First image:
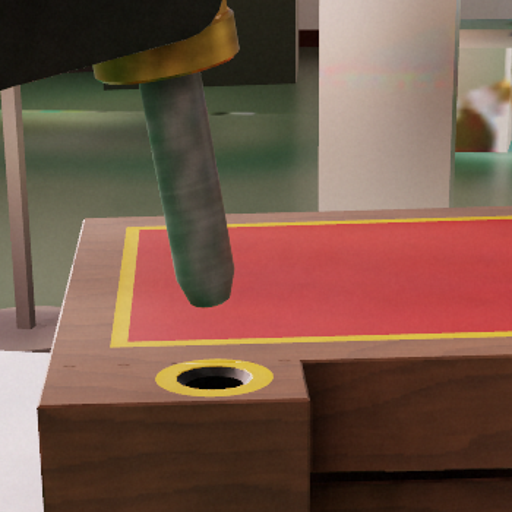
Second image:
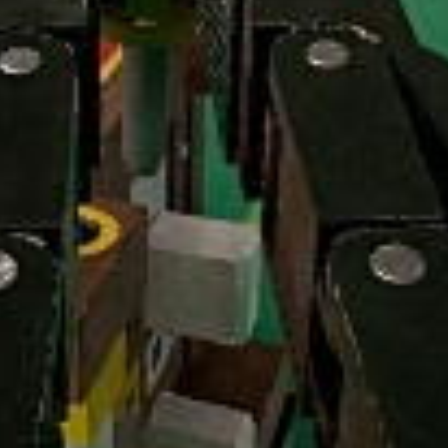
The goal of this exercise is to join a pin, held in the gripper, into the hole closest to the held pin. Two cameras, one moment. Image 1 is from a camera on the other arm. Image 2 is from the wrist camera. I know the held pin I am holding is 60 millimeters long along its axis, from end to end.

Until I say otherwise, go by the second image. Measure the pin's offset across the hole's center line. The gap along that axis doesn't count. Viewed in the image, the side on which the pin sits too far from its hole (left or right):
Right
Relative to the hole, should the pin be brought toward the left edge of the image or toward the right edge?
It should be brought toward the left edge.
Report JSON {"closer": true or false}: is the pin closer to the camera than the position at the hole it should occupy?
{"closer": true}
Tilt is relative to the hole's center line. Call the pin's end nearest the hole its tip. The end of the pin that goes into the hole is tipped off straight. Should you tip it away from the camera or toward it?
toward
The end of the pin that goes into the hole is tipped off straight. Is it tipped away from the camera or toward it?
away
